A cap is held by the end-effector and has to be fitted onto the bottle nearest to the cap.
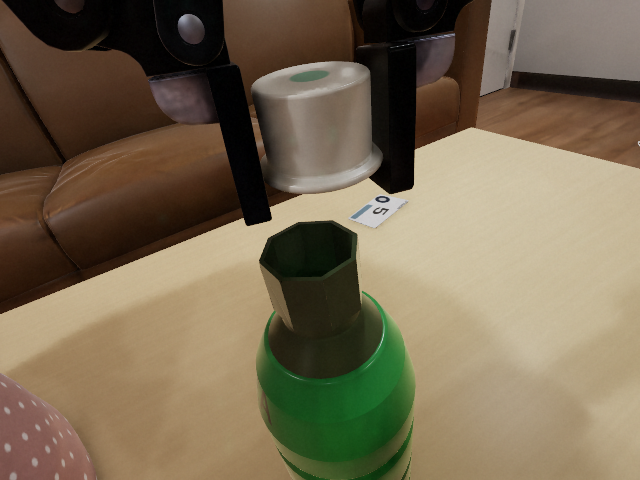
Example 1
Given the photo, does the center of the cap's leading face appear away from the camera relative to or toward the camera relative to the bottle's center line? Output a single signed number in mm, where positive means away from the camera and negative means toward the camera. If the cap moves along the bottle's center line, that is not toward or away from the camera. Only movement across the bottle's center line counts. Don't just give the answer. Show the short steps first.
Leading end at (320, 162), bottle at (309, 247)
Gap along the axis ≈ 18.0 mm
Pushed straight on, it lands at (328, 214)
Its miss has a component of 29.1 px away from the camera
Scale that way ≈ 1.83 px/mm
Offset = 29.1 / 1.83 = 15.9 mm
So: 15.9
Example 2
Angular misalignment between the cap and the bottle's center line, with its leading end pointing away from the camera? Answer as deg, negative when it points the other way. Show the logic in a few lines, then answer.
If it were straight, the cap would be seen about 67° from end-on
It's seen about 64° from end-on
Its back end leans 67 - 64 = 3° toward the camera, so its leading end points away from the camera
So: 3
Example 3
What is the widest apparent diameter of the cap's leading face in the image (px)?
124
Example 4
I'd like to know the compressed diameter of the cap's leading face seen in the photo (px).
56
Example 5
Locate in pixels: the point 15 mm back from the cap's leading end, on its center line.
(313, 110)
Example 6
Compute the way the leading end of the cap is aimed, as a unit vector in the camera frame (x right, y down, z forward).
[0.13, 0.77, 0.63]
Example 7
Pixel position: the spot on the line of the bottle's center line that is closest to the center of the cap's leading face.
(297, 191)
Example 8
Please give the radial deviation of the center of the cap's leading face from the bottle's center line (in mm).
17.5
